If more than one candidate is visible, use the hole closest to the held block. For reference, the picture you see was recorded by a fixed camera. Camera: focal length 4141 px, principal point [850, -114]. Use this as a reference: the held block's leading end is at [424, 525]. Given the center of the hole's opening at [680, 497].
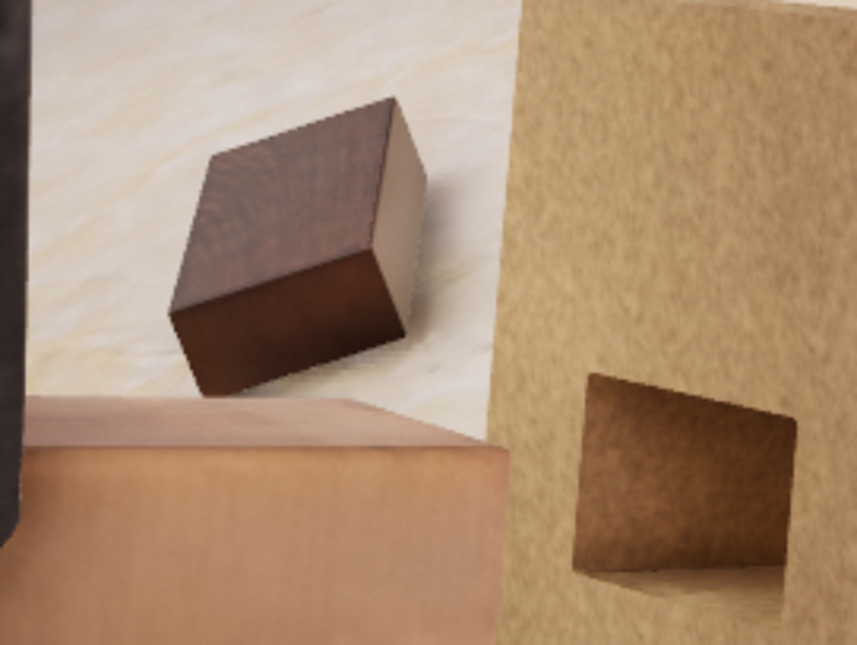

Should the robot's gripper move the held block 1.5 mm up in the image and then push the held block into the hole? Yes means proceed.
No. Tilt the held block's rear end 7° closer to the camera, pivoting on its leading end. Then make that move, and push it straight in.
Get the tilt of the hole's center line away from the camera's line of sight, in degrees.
53
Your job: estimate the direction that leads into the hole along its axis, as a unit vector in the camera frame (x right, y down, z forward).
[0.78, 0.07, 0.63]
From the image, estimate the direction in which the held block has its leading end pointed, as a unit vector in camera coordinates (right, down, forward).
[0.84, 0.07, 0.53]
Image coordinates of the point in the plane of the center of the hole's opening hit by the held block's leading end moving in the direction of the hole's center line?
[679, 519]
